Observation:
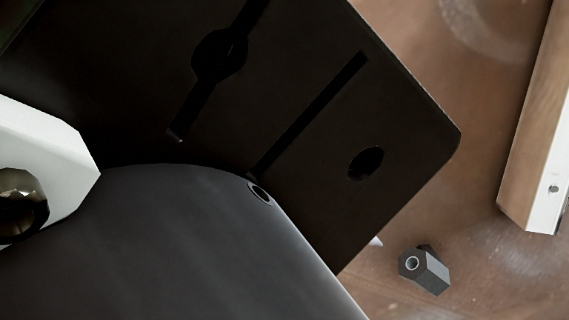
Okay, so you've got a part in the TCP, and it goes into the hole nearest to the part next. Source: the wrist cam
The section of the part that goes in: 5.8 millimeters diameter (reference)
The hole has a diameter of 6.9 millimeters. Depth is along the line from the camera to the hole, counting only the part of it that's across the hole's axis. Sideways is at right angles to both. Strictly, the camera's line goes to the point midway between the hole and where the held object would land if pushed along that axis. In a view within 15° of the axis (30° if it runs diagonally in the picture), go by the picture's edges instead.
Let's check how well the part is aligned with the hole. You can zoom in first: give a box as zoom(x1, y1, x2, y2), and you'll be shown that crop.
zoom(340, 200, 440, 300)
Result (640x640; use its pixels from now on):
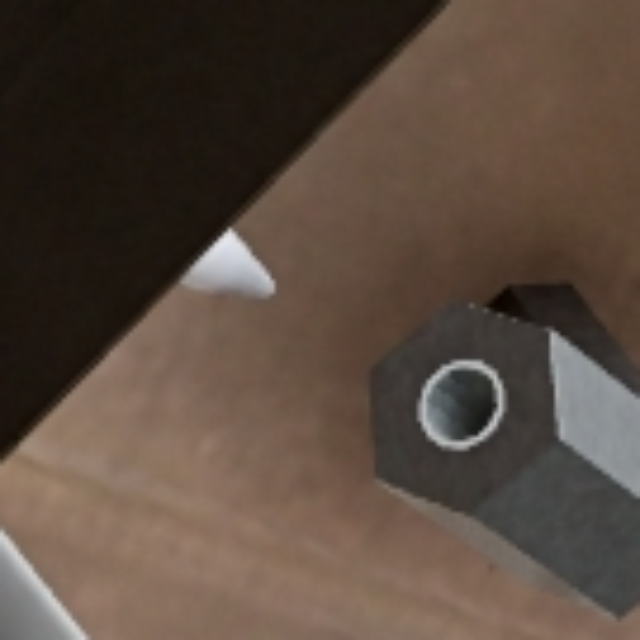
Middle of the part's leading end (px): (262, 287)
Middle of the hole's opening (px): (461, 404)
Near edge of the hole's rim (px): (489, 424)
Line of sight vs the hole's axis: 32°
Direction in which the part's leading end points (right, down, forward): [0.50, 0.32, 0.80]
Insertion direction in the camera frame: [0.58, 0.44, 0.68]
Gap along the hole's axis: 31 mm
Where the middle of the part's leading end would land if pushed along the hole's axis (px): (434, 412)

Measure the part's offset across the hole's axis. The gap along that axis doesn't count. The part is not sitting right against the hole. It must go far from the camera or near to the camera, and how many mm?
Near to the camera, by 2 mm.

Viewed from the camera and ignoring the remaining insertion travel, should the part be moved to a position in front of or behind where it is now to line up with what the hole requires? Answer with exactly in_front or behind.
in_front

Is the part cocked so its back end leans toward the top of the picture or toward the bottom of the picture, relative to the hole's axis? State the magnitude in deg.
Hard to tell from this view: probably between 22° up and 8° down. A closer look or another angle would help.

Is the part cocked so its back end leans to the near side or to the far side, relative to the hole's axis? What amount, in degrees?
Can't tell exactly from this view: probably between 16° to the near side and 14° to the far side. I'd look again from closer, or from another side.

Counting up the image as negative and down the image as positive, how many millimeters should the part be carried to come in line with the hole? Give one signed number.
-2 mm
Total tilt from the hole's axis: 11°
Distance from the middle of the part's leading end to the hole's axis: 3 mm
